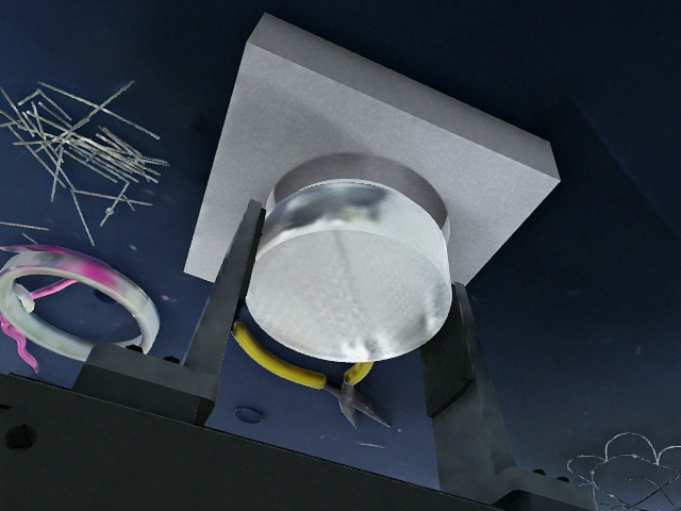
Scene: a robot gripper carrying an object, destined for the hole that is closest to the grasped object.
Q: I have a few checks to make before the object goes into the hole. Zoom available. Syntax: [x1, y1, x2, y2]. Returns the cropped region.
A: [240, 20, 600, 380]
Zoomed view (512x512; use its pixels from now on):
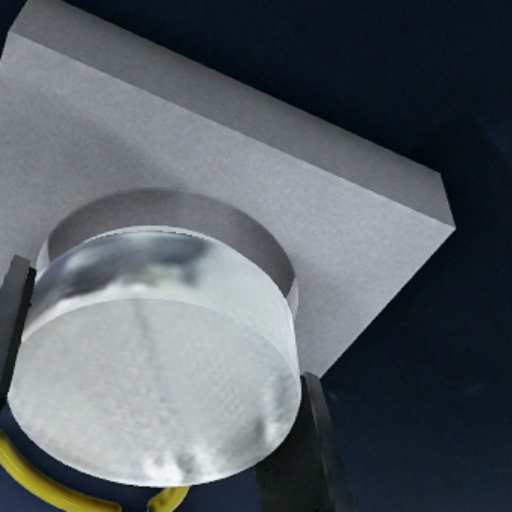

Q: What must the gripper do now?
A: Tilt the object's back end 3 degrees left, pivoting on its leading end. Move the object 0.001 m right. Then push it straight in.
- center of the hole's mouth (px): (164, 299)
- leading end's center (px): (156, 319)
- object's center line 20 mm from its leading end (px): (151, 375)
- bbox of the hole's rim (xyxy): [35, 188, 298, 387]
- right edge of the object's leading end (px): (270, 332)
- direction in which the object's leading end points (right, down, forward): [0.07, -0.71, 0.70]
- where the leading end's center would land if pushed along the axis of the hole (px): (159, 298)
